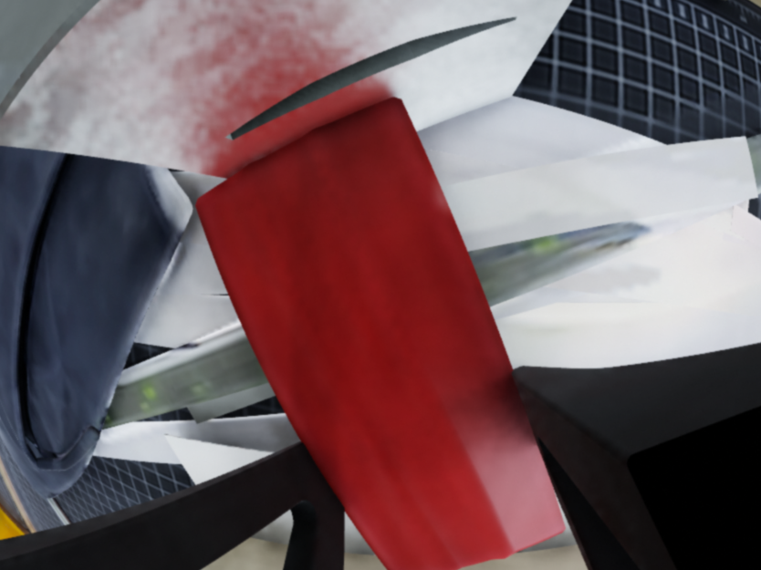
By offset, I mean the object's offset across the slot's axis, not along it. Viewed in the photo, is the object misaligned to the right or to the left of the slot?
Left
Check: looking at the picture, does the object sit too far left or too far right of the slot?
Too far left
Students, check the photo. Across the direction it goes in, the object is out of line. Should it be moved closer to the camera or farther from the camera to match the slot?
Closer
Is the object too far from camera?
Yes
